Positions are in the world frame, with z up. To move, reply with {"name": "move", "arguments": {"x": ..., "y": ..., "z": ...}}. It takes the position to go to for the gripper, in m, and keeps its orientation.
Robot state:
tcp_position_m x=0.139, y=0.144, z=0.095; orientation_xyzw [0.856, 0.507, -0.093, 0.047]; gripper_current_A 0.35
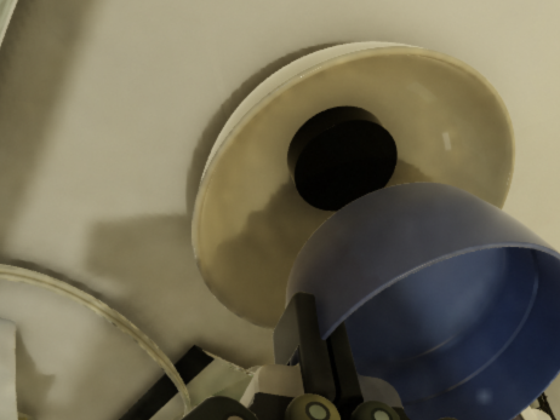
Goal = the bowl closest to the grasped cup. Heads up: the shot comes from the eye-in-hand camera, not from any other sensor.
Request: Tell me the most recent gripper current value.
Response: 0.35 A

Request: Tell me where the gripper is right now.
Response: x=0.139, y=0.144, z=0.095

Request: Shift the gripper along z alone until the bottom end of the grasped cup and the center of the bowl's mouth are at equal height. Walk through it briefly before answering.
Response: Now at x=0.139, y=0.144, z=0.095
Move by x=0.000, y=0.000, z=-0.018
x: 0.139 + 0.000 = 0.139
y: 0.144 + 0.000 = 0.144
z: 0.095 - 0.018 = 0.077
Answer: {"name": "move", "arguments": {"x": 0.139, "y": 0.144, "z": 0.077}}

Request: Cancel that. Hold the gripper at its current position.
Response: {"name": "move", "arguments": {"x": 0.139, "y": 0.144, "z": 0.095}}
